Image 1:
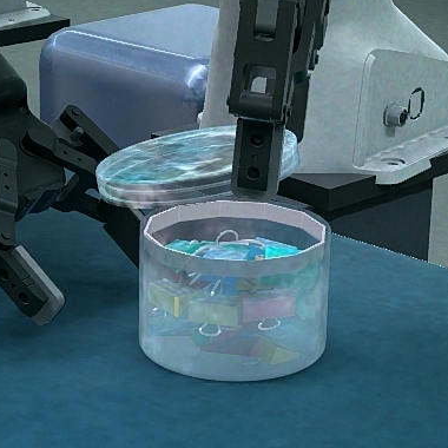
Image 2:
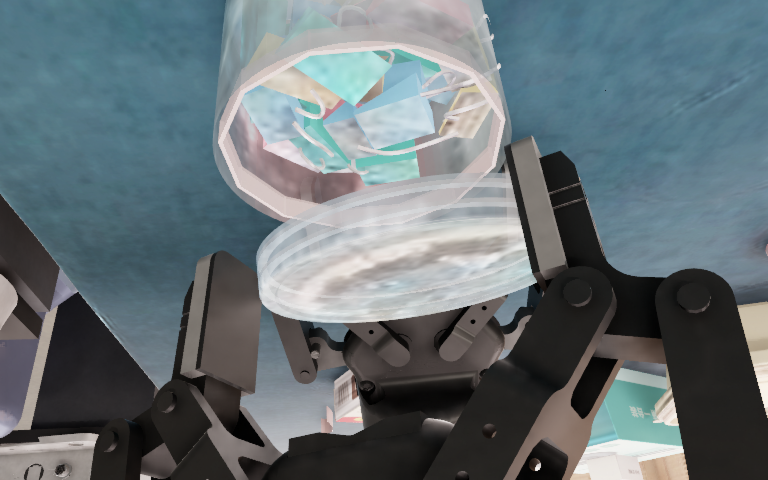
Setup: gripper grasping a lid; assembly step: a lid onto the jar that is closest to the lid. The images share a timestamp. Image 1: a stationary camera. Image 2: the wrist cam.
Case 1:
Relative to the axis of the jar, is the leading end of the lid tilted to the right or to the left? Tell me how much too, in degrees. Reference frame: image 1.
right, 10.7°
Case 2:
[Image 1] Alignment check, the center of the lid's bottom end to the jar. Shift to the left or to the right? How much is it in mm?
right, 19 mm
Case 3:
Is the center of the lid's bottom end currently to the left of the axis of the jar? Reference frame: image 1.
yes
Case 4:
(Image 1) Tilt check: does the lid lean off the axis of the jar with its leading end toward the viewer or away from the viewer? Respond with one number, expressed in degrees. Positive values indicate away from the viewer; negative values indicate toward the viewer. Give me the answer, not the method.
-2.3
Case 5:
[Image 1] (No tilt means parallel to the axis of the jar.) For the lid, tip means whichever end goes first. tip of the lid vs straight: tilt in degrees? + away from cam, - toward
-2.3°
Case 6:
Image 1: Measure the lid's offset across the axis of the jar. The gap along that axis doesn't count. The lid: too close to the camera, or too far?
Too close
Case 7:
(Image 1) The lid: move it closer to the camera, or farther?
Farther
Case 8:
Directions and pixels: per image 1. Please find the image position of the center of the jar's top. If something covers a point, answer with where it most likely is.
[235, 229]
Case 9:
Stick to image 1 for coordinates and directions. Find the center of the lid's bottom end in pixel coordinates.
[200, 176]
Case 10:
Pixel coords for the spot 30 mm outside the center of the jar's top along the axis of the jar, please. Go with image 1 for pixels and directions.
[237, 172]
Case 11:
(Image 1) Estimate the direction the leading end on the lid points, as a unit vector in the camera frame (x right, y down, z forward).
[0.15, 0.95, 0.28]
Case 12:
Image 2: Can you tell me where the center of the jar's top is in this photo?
[364, 155]
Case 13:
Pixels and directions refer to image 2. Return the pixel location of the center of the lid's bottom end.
[414, 246]
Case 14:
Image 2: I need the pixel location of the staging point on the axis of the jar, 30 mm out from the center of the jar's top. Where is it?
[369, 232]
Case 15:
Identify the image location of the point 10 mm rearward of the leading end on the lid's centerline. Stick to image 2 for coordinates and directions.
[419, 274]
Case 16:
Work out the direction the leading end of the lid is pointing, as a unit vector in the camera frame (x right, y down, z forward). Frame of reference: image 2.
[-0.15, -0.93, 0.34]
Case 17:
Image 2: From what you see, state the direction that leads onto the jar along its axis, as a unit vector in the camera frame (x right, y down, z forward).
[-0.07, -0.86, 0.50]
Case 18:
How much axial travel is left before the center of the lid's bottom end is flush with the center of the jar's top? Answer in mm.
29 mm
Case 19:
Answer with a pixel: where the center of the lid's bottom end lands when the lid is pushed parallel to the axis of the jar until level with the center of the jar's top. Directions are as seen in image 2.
[405, 174]
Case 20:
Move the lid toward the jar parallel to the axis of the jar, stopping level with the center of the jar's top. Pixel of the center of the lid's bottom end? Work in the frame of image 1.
[198, 231]
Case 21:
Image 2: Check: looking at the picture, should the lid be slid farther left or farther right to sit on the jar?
Farther left
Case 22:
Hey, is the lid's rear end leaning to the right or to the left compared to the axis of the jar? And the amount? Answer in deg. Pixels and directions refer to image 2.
right, 4.0°
